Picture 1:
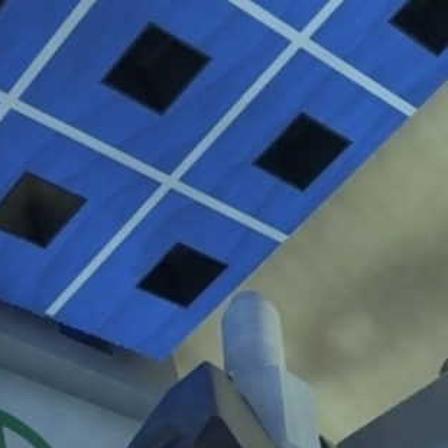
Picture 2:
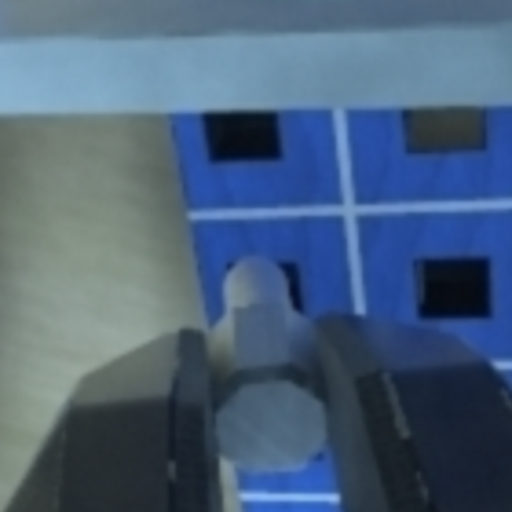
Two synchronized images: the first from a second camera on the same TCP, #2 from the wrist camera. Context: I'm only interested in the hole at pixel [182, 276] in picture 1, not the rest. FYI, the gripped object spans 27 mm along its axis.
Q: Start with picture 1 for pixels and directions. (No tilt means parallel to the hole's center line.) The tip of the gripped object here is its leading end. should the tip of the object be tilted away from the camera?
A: no
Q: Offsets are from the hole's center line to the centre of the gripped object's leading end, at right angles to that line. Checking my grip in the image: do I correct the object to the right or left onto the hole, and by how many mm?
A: Left, 6.3 mm
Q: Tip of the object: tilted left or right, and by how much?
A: Right by 9.6°
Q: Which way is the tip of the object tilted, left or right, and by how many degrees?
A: Right, 9.6 degrees
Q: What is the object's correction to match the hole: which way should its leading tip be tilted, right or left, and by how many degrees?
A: Left, 9.6 degrees
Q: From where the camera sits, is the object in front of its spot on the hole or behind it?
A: in front
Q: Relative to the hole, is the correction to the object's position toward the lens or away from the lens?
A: Away from the lens
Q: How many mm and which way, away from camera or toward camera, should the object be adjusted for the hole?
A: 7.8 mm away from the camera.
